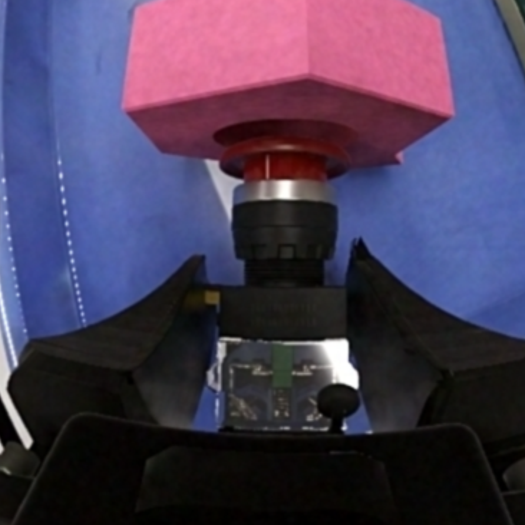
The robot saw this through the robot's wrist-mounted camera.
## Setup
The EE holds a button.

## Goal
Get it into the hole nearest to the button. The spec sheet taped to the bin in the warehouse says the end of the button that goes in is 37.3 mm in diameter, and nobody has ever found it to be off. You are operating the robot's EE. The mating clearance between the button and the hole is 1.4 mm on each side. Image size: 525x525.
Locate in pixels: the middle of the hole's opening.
(285, 139)

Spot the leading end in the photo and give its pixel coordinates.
(285, 148)

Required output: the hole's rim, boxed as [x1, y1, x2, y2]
[213, 118, 358, 154]

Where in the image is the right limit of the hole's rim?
(357, 138)

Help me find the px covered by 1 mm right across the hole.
3.6

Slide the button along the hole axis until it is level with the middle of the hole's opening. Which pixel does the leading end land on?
(285, 143)

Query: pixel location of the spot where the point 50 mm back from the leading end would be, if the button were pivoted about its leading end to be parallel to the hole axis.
(284, 325)

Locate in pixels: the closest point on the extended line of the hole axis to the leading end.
(285, 145)

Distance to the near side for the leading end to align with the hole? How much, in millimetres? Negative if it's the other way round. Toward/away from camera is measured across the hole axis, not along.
5.0

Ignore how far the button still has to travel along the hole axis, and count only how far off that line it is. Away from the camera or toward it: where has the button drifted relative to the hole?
Away from it

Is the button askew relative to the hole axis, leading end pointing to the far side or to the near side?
far side
